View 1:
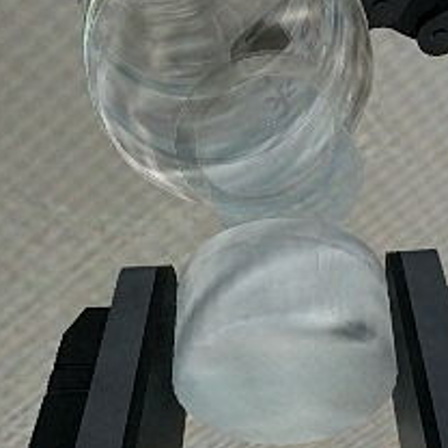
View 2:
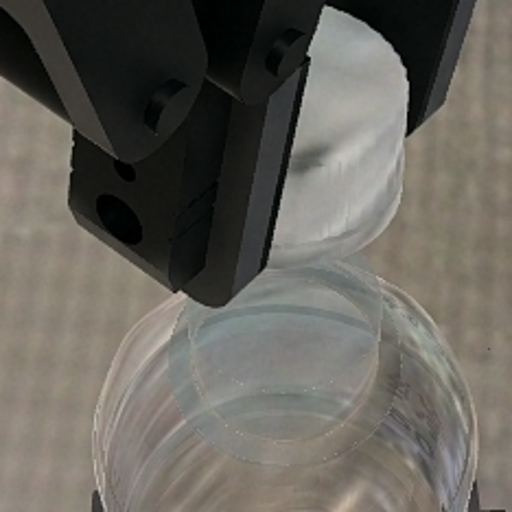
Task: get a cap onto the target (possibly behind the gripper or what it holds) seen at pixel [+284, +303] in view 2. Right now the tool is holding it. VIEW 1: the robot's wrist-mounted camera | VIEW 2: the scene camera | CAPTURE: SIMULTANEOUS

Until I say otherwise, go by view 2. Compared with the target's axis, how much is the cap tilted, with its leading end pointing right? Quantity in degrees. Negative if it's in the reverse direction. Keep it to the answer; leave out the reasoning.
-1
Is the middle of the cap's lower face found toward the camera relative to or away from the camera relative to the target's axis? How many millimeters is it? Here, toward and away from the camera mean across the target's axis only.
away, 8.4 mm
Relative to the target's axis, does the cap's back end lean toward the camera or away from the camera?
away
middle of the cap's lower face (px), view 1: (283, 293)
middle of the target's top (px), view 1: (289, 188)
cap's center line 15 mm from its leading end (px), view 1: (286, 380)
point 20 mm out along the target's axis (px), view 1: (325, 264)
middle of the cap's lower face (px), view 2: (275, 177)
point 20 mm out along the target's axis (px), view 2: (284, 226)
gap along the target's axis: 17.2 mm
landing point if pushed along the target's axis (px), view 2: (275, 246)
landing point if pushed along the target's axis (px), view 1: (257, 226)
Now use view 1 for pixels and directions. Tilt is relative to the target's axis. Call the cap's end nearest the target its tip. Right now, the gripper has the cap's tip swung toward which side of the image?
Right
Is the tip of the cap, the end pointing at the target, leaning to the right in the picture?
Yes
